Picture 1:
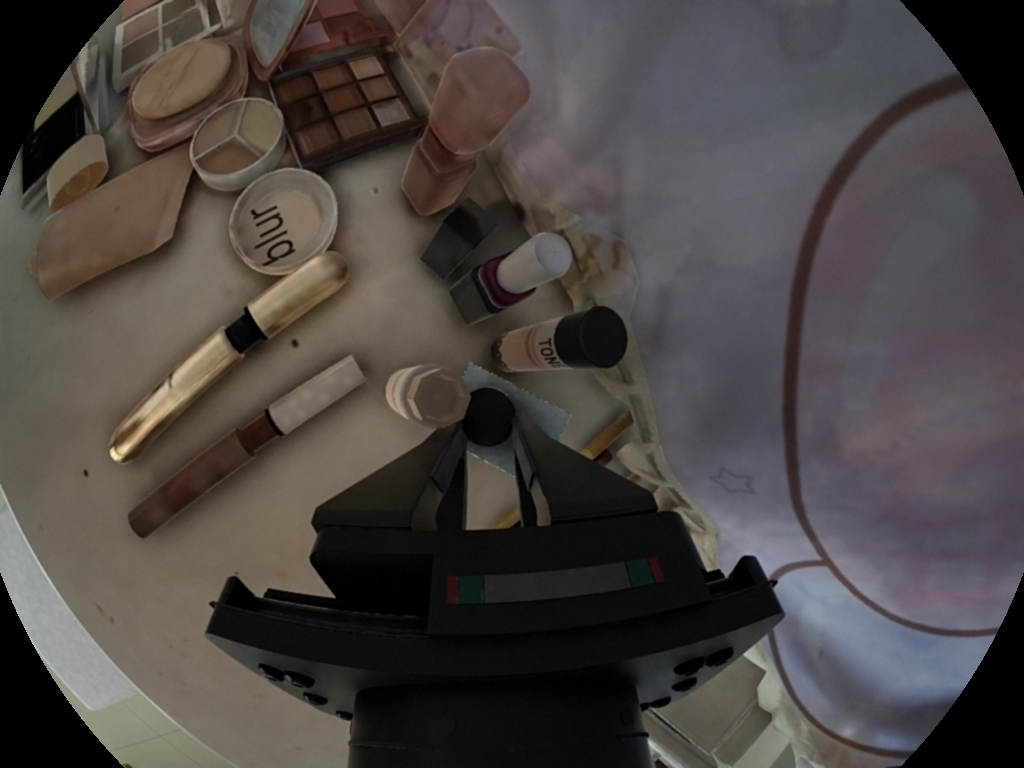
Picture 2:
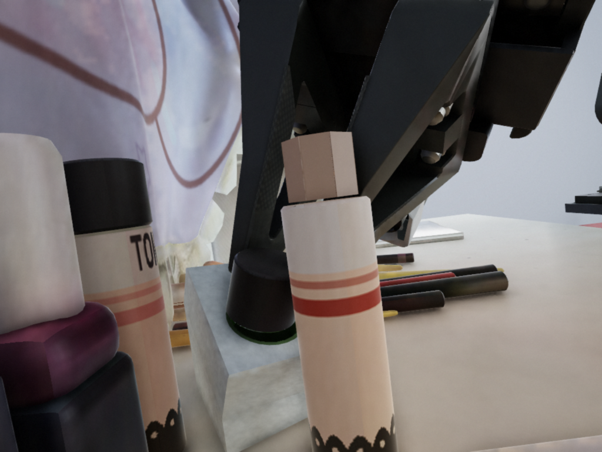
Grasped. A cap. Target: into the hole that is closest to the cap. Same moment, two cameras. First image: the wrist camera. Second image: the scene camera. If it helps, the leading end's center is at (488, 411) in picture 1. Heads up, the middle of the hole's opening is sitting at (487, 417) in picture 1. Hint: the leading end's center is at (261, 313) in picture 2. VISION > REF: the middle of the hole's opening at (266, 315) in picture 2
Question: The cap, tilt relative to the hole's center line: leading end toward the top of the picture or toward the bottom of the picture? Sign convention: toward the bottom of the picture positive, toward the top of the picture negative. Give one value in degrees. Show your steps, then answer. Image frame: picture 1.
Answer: Leading end at (488, 411)
10 mm back along its center line: (487, 414)
If it were straight, that would be at (485, 410)
The difference has a component of 3.6 px toward the bottom of the picture
At about 2.76 px/mm, that's 3.6 / 2.76 = 1.3 mm
Its tail end leans asin(1.3 / 10) = 7° that way, so its leading end points toward the top of the picture
Final answer: -7
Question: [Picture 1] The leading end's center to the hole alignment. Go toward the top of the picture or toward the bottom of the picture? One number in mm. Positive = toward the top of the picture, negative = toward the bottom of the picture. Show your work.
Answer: Leading end at (488, 411), hole at (487, 417)
Gap along the axis ≈ 1.8 mm
Pushed straight in, it lands at (488, 412)
Its miss has a component of 5.5 px toward the top of the picture
Scale that way ≈ 2.54 px/mm
Offset = 5.5 / 2.54 = 2.2 mm
Final answer: -2.2
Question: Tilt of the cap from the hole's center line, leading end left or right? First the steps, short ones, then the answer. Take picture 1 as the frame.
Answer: Leading end at (488, 411)
10 mm back along its center line: (487, 414)
If it were straight, that would be at (485, 410)
The difference has a component of 1.8 px right
At about 2.74 px/mm, that's 1.8 / 2.74 = 0.7 mm
Its tail end leans asin(0.7 / 10) = 4° that way, so its leading end points left
Final answer: left
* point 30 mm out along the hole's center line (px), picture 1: (478, 415)
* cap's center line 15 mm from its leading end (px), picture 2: (270, 264)
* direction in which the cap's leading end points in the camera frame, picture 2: [-0.21, 0.94, 0.27]
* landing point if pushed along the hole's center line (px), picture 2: (260, 318)
